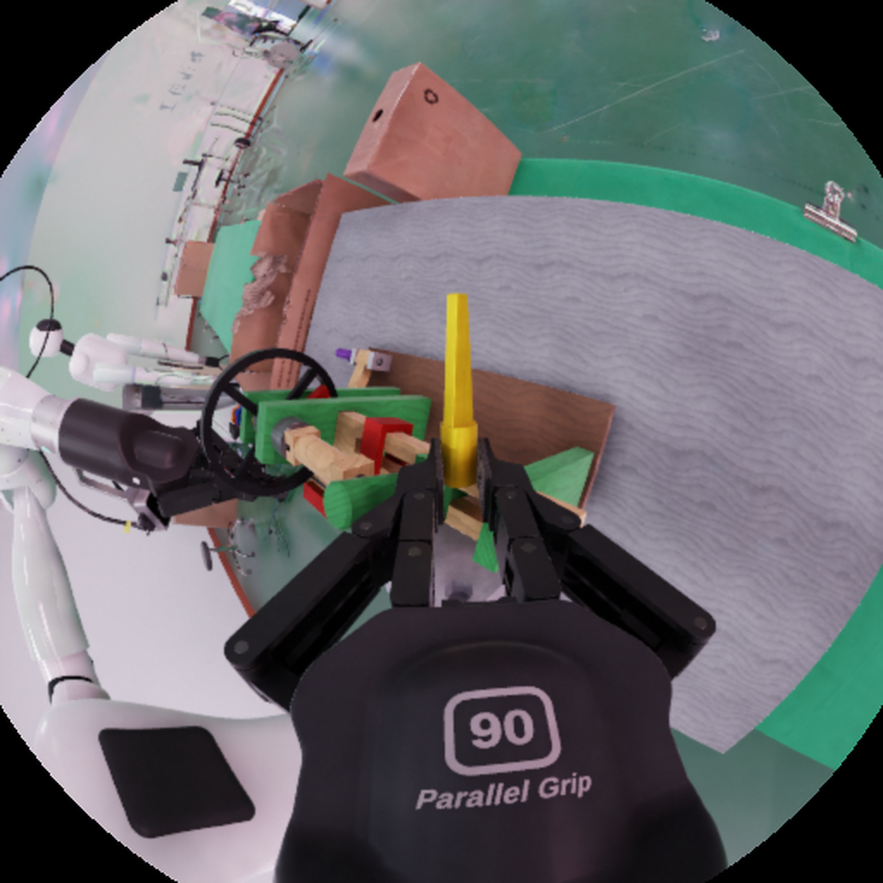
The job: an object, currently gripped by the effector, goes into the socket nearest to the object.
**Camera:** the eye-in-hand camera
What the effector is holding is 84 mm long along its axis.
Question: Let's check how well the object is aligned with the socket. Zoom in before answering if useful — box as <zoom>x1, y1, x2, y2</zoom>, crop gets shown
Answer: <zoom>290, 330, 680, 720</zoom>
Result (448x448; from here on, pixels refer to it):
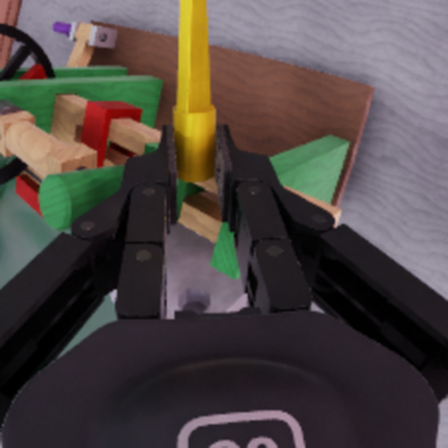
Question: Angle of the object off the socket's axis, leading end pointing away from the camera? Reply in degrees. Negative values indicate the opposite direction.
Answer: -11
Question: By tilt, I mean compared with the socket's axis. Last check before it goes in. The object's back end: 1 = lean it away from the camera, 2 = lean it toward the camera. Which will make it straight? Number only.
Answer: 2
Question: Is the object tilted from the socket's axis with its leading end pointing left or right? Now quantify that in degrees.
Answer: 0°
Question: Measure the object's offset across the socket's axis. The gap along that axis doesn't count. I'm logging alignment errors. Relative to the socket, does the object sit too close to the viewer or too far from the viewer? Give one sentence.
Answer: It sits too far from the viewer.
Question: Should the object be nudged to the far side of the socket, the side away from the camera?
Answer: No
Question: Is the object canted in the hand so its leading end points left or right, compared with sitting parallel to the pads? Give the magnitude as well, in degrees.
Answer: 0°
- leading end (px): (194, 174)
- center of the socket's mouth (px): (194, 300)
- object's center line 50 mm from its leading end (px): (193, 50)
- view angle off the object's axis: 65°
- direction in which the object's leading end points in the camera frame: [0.02, 0.95, 0.32]
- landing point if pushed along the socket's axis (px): (194, 295)
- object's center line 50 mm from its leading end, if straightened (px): (193, 56)
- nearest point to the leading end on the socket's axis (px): (194, 178)
